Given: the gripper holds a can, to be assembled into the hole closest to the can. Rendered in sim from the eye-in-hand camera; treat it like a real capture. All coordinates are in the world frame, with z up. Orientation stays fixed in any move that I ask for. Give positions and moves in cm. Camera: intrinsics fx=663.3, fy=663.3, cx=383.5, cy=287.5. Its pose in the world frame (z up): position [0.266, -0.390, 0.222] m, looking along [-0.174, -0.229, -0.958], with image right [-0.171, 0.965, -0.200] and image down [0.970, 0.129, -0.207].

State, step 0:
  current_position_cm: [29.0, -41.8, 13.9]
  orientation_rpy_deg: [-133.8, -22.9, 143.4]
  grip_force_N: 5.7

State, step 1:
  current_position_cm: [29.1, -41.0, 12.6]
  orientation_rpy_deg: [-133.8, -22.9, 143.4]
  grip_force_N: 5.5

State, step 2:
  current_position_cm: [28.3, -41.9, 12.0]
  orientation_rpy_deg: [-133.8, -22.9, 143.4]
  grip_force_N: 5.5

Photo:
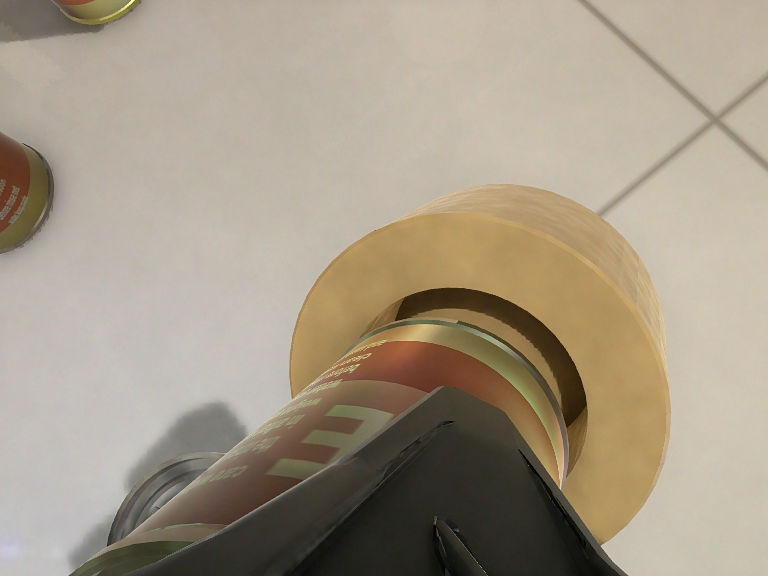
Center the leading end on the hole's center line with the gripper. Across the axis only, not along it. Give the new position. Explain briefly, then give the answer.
Now at [28.3, -41.9, 12.0]
Move by [-0.2, 0.1, 0.1]
x: 28.3 - 0.2 = 28.1
y: -41.9 + 0.1 = -41.8
z: 12.0 + 0.1 = 12.1
=> [28.1, -41.8, 12.1]
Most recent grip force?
5.5 N
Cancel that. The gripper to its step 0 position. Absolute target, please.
[29.0, -41.8, 13.9]
